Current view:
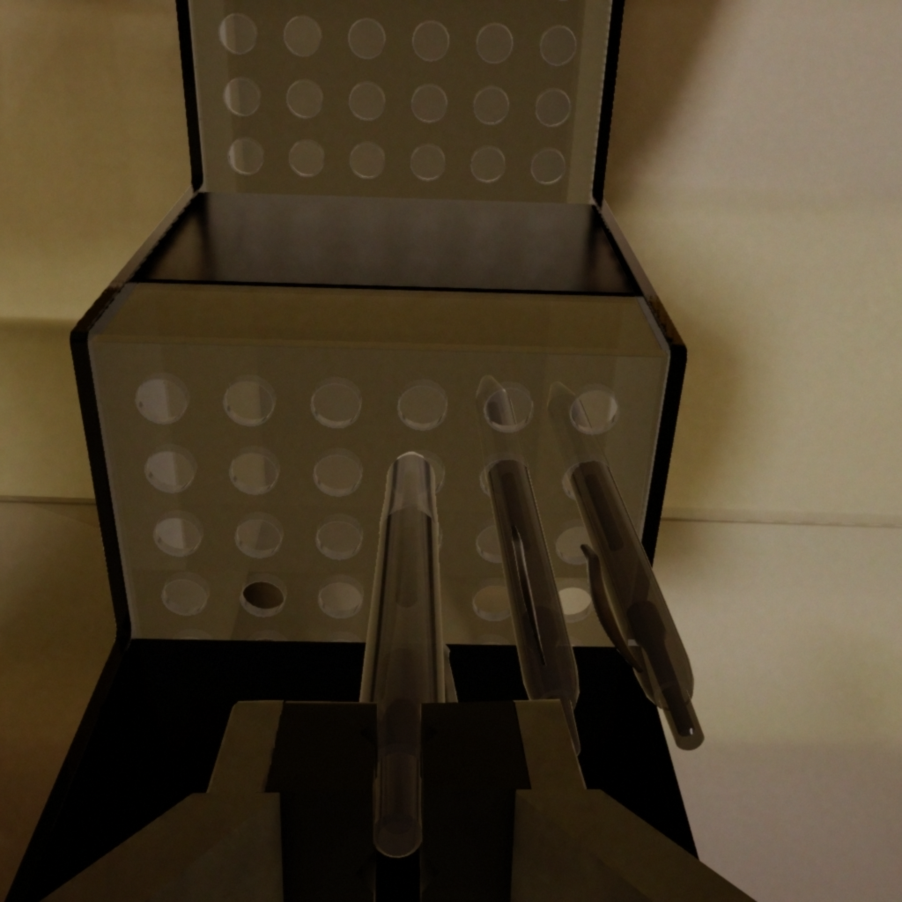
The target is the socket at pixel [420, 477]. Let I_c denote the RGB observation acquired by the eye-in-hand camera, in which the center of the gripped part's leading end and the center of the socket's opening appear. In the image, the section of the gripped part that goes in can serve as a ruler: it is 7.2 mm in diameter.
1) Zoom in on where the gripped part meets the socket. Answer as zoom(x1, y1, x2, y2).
zoom(280, 340, 520, 580)
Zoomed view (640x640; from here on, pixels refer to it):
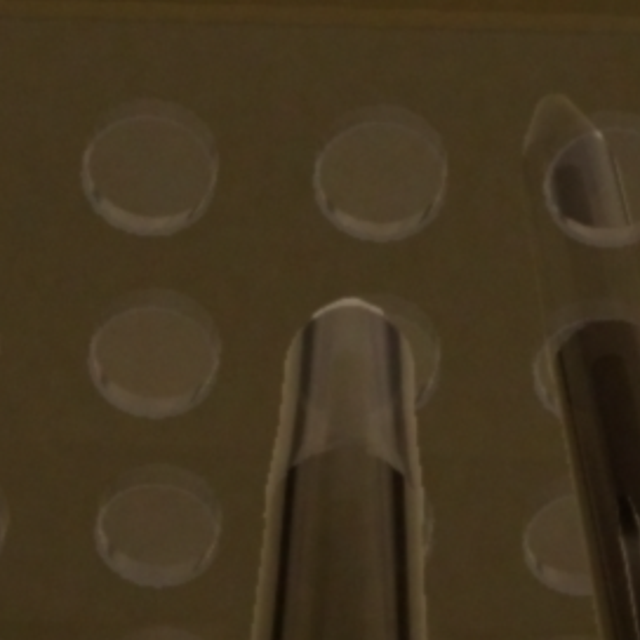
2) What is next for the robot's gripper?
Tilt the gripped part's back end 16 degrees away from the camera, pivoting on its leading end. Move the gripped part 2.4 mm right and 9.1 mm away from the camera. Then slide it straight in.
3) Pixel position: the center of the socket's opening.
(376, 367)
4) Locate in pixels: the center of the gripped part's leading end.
(351, 315)
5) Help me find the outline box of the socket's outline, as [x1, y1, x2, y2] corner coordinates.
[316, 316, 435, 417]
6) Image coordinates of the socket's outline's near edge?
(378, 316)
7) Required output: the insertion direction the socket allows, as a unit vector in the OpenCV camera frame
[-0.01, -0.50, 0.86]
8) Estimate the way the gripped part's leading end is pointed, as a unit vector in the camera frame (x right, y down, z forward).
[-0.03, -0.25, 0.97]
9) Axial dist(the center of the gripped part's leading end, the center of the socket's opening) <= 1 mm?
no
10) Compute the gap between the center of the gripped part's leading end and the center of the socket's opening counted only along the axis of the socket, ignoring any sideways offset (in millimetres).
6.2 mm
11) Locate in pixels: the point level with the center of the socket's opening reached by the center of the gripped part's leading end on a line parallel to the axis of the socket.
(353, 281)
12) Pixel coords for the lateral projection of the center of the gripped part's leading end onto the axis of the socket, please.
(374, 403)
